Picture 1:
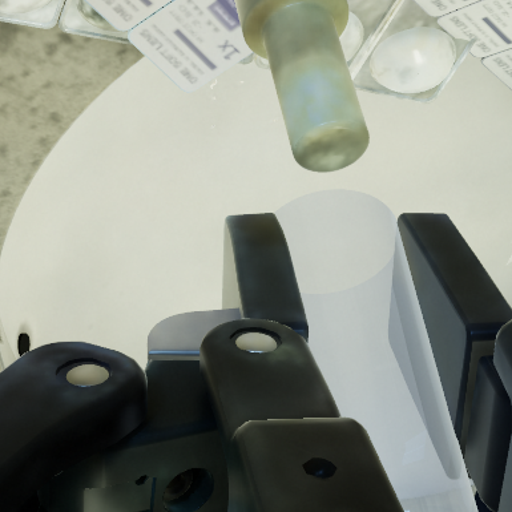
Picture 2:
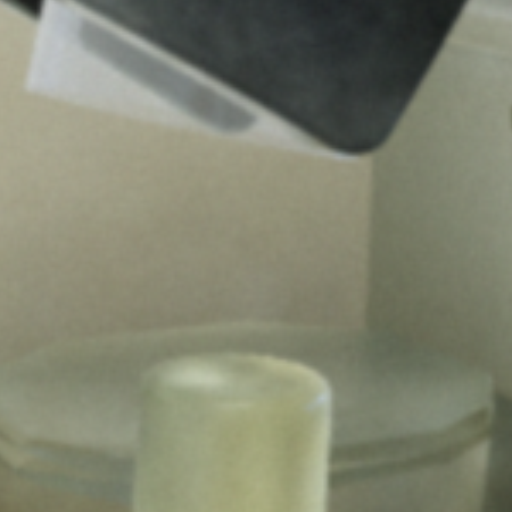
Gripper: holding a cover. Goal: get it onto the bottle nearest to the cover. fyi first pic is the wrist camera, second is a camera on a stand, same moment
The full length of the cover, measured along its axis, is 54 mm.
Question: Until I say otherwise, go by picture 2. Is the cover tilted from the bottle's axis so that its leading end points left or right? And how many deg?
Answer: left, 9°

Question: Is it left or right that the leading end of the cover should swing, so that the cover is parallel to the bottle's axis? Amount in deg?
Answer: right, 9°

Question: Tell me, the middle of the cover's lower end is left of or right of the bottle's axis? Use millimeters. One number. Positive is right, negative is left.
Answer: -3.6

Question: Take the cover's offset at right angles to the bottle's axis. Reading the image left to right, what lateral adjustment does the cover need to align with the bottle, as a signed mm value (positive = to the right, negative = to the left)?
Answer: +3.6 mm

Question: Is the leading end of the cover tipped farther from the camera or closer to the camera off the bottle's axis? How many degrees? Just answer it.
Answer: closer, 7°

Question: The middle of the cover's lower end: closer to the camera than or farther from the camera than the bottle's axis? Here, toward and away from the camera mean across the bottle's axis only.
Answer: farther
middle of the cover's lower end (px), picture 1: (327, 243)
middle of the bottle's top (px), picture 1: (332, 150)
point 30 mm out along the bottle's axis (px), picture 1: (377, 312)
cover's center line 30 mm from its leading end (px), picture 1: (362, 400)
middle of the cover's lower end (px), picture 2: (192, 123)
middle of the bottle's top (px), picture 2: (236, 374)
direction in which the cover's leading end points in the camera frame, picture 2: [-0.22, 0.98, 0.01]
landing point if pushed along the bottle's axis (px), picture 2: (179, 360)
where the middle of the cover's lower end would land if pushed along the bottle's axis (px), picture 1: (306, 164)

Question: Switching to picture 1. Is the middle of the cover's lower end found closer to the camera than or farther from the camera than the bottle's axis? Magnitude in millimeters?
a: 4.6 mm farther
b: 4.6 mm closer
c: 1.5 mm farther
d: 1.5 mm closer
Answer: c

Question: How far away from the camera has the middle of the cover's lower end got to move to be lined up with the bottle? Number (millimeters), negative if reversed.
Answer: -1.5
